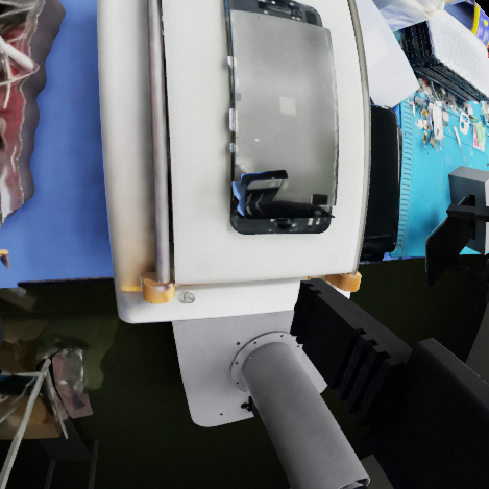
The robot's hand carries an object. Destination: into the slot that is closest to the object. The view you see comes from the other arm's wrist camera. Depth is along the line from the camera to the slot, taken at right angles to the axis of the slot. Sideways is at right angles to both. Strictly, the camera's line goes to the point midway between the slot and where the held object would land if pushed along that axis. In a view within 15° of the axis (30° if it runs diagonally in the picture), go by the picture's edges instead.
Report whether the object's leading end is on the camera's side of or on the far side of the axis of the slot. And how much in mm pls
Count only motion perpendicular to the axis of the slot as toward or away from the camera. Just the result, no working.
camera's side, 14.0 mm
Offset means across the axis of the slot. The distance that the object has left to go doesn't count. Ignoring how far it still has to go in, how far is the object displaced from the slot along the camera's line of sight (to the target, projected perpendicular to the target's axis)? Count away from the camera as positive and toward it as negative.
-14.0 mm
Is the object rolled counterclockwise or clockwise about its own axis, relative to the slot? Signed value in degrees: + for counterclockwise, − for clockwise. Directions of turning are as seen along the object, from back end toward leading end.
0
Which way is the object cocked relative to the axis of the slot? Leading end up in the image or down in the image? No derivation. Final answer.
up
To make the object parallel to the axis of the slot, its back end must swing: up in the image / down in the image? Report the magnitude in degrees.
up, 5 degrees
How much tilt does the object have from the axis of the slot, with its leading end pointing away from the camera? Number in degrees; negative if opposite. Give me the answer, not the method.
5
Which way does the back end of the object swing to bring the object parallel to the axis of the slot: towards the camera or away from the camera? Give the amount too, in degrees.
away, 5 degrees
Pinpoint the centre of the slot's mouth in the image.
(472, 217)
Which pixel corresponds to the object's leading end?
(468, 217)
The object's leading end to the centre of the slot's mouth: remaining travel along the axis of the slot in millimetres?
Unclear from this far: roughly 20 to 68 mm. A closer look would help.
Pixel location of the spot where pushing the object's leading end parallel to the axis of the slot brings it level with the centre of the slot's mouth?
(476, 210)
